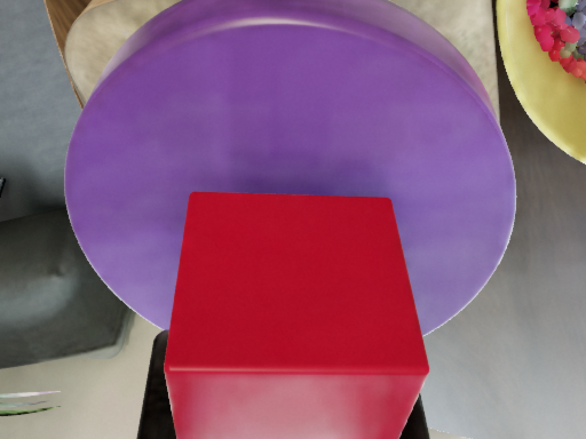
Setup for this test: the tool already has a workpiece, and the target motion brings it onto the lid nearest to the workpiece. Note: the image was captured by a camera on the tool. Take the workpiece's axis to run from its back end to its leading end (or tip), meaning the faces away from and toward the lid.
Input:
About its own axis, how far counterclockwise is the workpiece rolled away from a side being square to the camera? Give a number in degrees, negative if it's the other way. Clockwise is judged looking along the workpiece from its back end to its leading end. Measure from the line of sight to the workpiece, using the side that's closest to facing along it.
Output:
-4
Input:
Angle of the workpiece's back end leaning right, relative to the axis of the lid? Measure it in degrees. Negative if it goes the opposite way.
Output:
4
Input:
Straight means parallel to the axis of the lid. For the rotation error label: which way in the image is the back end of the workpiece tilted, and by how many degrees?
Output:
Right, 4°
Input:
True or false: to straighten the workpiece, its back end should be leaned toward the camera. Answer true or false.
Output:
true
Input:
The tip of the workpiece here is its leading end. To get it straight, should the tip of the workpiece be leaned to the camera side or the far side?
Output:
Lean it 4° to the far side.
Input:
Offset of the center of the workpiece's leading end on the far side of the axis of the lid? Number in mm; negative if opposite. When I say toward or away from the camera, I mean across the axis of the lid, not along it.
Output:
-1.7
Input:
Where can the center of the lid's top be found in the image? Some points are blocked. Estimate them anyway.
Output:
(288, 238)
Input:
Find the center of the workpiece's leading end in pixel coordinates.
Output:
(281, 314)
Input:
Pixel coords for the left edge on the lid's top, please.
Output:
(62, 223)
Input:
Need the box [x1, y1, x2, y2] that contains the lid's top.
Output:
[63, 20, 515, 366]
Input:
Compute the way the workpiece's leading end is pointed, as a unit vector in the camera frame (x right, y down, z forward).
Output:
[-0.03, -0.71, 0.71]
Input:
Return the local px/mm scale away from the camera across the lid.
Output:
3.5
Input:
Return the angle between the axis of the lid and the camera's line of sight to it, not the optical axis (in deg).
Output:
43
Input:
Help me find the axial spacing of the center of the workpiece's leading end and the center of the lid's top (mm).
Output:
21.7
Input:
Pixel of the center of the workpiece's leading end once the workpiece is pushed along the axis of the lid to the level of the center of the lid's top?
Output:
(286, 232)
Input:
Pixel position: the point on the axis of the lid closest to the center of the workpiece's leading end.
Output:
(283, 320)
